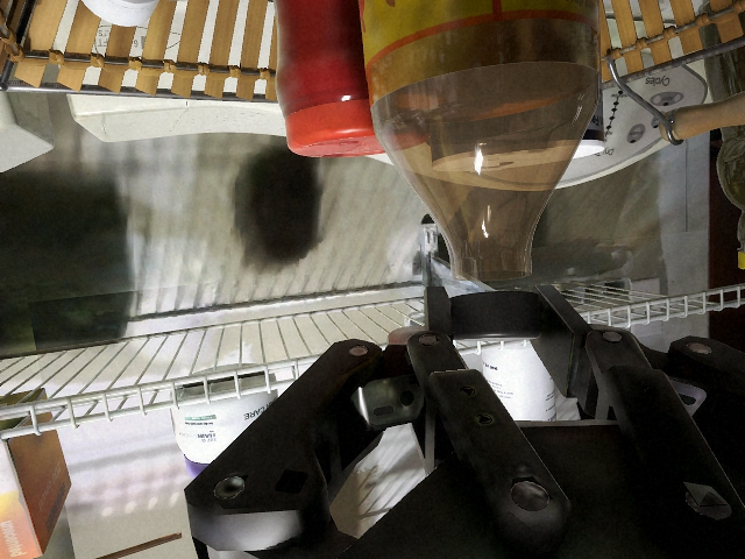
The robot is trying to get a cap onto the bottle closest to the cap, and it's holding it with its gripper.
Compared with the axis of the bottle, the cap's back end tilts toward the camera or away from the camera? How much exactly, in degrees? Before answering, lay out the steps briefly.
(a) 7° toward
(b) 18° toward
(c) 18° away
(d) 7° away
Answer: Leading end at x=491, y=297
10 mm back along its center line: x=493, y=327
If it were straight, that would be at x=493, y=326
The difference has a component of 2.2 px toward the camera
At about 0.72 px/mm, that's 2.2 / 0.72 = 3.1 mm
Its back end leans asin(3.1 / 10) = 18° that way, so its leading end points away from the camera
=> b
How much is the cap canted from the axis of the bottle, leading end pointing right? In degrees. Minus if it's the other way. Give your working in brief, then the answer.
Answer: Leading end at x=491, y=297
10 mm back along its center line: x=493, y=327
If it were straight, that would be at x=493, y=326
The difference has a component of 0.4 px right
At about 3.08 px/mm, that's 0.4 / 3.08 = 0.1 mm
Its back end leans asin(0.1 / 10) = 1° that way, so its leading end points left
=> -1
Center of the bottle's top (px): x=491, y=275
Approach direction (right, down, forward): [-0.08, -0.99, -0.13]
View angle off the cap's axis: 83°
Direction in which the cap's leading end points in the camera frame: [-0.02, -0.98, 0.18]
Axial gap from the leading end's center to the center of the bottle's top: 7.4 mm
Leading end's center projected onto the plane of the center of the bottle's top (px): x=490, y=275
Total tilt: 18°
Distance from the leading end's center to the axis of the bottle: 0.6 mm
